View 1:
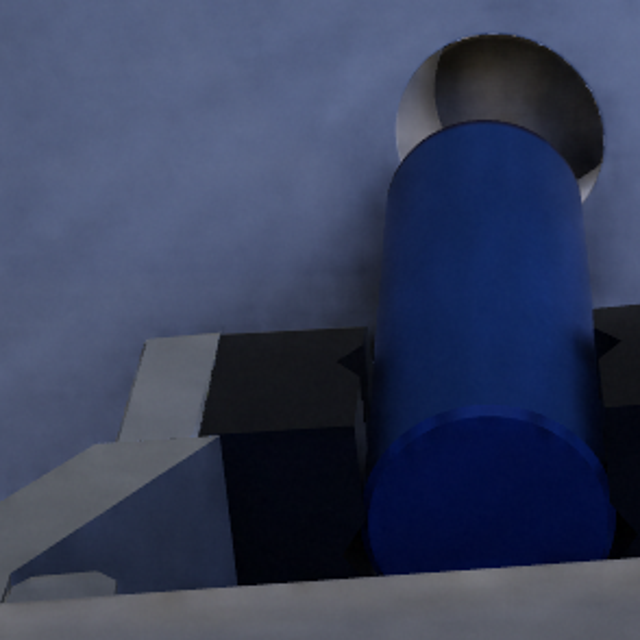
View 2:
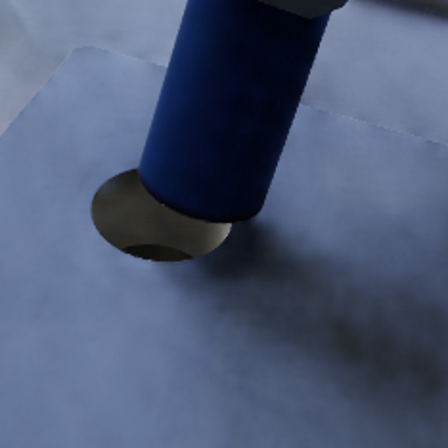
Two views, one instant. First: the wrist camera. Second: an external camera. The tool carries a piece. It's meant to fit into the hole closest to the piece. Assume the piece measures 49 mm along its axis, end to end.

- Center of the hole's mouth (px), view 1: (498, 137)
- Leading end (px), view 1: (484, 208)
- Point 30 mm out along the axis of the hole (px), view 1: (412, 254)
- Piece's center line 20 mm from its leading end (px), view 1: (485, 316)
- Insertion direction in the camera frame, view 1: [0.18, -0.23, 0.95]
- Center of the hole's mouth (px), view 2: (162, 211)
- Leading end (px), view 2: (200, 188)
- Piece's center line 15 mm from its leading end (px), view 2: (235, 78)
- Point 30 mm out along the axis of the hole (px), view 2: (189, 1)
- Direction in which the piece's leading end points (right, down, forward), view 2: [-0.30, 0.88, 0.37]
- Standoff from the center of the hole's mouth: 5.5 mm
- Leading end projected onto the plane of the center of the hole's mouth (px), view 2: (194, 222)
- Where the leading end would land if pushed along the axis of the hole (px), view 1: (498, 188)

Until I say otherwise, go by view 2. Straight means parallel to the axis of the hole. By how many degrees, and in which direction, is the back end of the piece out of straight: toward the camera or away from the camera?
10°, away from the camera

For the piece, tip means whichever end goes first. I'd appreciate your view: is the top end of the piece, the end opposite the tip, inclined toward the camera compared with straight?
No

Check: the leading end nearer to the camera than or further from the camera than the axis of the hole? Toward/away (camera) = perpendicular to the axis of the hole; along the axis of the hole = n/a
Nearer

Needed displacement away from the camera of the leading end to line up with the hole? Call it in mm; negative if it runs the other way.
1.3

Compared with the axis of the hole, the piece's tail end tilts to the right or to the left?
Right

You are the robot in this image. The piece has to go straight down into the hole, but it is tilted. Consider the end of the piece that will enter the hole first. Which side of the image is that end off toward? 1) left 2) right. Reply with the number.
1

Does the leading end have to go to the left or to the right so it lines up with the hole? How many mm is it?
4.2 mm left

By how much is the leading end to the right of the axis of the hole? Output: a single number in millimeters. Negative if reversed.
4.2
